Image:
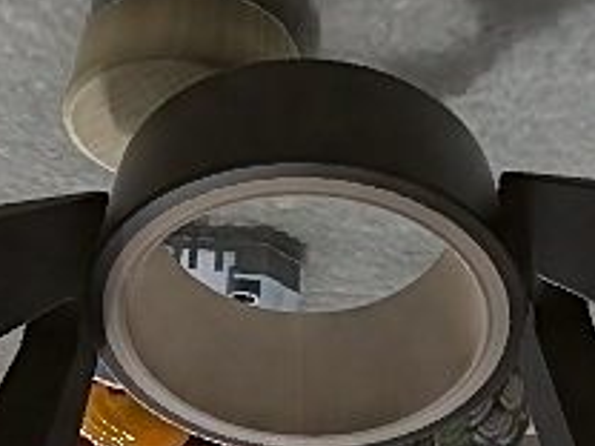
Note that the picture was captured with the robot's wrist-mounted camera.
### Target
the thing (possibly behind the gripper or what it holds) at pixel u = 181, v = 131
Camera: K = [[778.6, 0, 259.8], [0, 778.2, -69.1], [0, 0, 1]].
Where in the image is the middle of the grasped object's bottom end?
(302, 210)

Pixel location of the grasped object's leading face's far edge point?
(288, 333)

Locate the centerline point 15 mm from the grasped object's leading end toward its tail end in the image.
(303, 312)

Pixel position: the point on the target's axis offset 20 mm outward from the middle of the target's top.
(161, 280)

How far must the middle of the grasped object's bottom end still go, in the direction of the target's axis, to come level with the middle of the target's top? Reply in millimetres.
8.4 mm

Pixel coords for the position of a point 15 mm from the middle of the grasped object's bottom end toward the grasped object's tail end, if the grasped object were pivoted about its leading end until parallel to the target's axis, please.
(303, 332)

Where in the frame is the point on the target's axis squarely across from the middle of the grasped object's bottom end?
(173, 188)

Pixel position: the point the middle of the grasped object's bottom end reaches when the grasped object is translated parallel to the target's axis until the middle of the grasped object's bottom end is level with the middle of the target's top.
(302, 152)

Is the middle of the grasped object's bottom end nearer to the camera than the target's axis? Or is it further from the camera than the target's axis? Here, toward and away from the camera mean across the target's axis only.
Further

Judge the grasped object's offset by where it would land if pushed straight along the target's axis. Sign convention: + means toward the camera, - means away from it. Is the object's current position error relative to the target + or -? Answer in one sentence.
The error is -.

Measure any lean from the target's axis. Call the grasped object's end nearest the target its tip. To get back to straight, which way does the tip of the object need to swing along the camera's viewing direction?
Toward the camera
